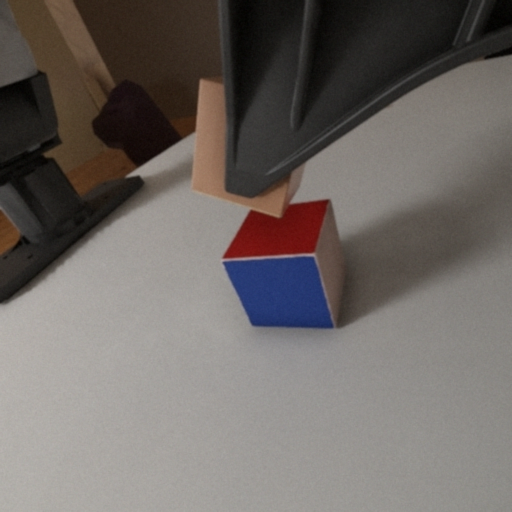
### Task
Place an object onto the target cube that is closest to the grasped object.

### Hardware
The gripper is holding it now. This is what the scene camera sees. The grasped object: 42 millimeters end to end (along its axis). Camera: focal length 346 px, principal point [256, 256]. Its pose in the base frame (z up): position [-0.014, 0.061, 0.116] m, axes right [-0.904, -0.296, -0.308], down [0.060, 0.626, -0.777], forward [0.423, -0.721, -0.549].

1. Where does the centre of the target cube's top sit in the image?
[277, 227]
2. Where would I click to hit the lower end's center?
[250, 190]
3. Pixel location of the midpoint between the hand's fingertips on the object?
[257, 179]
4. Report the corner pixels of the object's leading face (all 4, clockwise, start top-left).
[190, 192], [225, 167], [300, 188], [281, 220]
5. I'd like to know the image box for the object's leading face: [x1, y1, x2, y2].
[190, 167, 300, 220]
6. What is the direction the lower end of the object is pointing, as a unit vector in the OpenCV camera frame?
[-0.18, 0.83, 0.54]
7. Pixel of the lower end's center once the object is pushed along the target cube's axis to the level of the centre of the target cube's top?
[259, 215]
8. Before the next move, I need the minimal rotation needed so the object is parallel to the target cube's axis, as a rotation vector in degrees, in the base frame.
[-11, 26, 0]
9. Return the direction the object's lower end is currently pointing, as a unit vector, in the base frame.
[0.44, 0.18, -0.88]
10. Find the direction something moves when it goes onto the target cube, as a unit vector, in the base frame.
[0.00, 0.00, -1.00]
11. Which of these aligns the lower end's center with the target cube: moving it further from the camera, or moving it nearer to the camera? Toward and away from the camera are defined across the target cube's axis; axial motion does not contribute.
nearer
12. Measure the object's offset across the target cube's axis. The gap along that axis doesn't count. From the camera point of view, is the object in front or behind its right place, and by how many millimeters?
Behind, 16 mm
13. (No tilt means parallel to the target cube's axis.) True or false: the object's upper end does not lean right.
false
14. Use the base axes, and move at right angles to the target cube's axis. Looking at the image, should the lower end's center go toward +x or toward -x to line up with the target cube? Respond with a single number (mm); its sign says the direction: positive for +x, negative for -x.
-12
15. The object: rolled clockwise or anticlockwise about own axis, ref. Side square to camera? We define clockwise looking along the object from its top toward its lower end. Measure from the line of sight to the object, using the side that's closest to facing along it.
clockwise
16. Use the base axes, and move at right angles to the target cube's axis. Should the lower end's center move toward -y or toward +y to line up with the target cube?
+y
